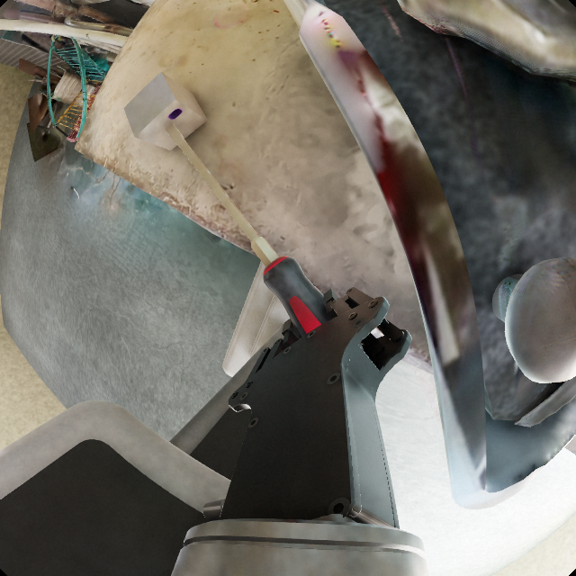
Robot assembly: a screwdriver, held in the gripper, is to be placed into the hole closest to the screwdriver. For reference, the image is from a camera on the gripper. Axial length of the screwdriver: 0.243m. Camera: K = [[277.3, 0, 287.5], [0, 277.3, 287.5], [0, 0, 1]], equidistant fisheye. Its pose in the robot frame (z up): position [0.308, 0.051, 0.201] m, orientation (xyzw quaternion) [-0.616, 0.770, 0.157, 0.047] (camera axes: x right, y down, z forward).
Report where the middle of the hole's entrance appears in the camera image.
(175, 114)
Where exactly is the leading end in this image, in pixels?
(168, 126)
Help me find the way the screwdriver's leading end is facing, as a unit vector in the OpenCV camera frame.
[-0.61, -0.80, -0.01]
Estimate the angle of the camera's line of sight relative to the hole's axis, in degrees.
49°
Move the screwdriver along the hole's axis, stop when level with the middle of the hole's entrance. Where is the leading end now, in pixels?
(166, 122)
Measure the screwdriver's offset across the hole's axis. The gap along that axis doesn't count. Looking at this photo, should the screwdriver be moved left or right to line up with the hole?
It should be moved right.
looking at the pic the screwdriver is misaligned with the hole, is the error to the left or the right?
to the left
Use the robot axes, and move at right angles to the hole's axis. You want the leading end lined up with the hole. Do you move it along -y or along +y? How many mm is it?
-y, 9.8 mm
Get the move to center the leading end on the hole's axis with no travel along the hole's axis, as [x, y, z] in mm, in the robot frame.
[2.8, -9.8, 1.0]
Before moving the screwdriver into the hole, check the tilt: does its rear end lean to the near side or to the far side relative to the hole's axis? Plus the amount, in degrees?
near side, 2°
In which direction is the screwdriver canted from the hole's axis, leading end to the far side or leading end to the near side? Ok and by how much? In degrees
far side, 2°
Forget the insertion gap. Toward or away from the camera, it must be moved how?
Toward the camera
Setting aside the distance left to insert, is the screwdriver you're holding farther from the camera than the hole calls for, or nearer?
Farther
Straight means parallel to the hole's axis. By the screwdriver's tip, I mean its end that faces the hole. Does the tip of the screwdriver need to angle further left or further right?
Further right
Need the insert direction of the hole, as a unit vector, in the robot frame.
[0.96, 0.27, 0.00]
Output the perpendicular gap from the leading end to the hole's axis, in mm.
10.2 mm
